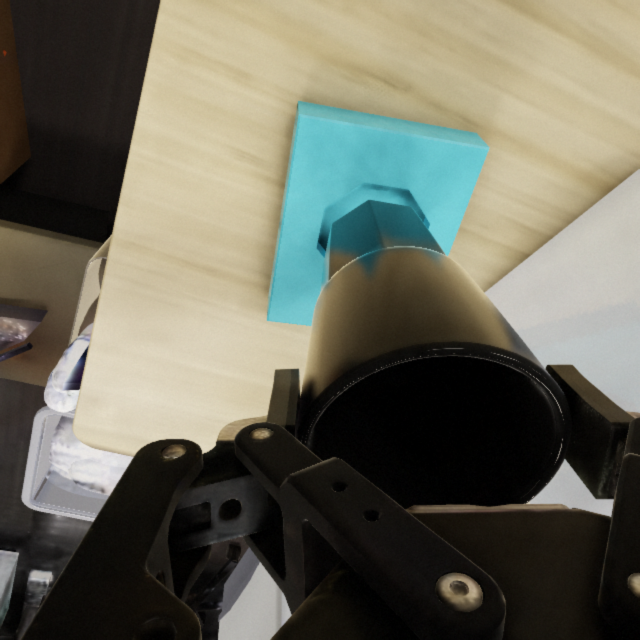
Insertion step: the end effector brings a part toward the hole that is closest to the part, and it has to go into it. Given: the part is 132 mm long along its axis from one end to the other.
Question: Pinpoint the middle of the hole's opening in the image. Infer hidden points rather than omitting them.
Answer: [372, 236]

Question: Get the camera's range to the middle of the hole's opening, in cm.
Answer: 28.5 cm

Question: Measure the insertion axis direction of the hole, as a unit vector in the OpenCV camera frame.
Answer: [-0.05, -0.61, 0.79]

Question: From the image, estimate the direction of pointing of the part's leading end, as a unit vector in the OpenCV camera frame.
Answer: [-0.02, -0.55, 0.83]

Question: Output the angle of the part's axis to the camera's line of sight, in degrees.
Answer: 27°

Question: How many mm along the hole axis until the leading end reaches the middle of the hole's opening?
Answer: 26.8 mm

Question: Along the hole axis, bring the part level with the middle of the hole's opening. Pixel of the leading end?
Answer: [370, 225]

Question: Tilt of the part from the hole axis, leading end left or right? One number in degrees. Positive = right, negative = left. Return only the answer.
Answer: 0

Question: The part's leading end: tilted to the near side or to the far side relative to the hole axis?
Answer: Far side

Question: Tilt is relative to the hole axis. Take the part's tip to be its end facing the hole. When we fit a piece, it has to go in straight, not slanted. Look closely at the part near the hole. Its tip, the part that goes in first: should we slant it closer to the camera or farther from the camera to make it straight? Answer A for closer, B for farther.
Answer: A

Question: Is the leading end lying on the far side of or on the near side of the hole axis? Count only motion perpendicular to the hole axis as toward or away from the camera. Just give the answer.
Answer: Near side
